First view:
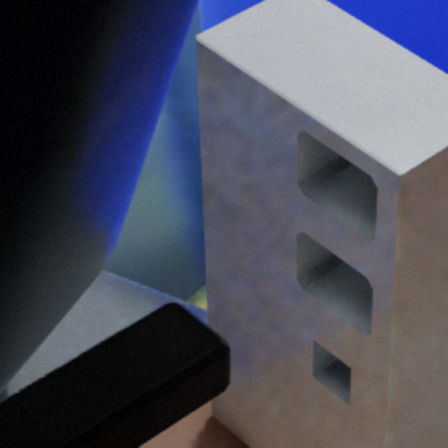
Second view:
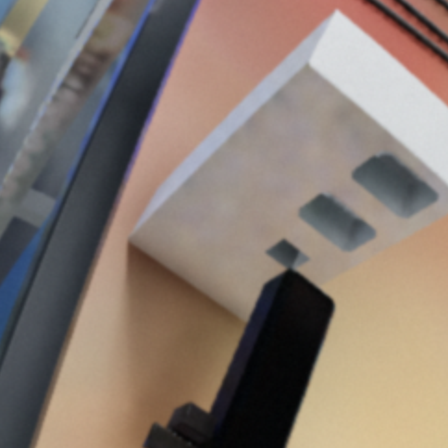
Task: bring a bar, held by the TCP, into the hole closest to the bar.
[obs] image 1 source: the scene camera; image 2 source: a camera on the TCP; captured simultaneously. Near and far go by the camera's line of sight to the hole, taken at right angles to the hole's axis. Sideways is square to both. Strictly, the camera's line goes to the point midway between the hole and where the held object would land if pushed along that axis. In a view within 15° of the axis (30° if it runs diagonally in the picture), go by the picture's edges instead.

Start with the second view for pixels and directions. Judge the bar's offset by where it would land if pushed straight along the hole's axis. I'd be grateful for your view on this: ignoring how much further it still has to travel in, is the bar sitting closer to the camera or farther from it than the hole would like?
closer
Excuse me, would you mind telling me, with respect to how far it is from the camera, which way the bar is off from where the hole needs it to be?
Too near the camera
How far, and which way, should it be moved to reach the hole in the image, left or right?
2.0 mm right
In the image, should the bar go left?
No
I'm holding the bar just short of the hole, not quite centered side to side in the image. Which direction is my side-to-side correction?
Rightward.
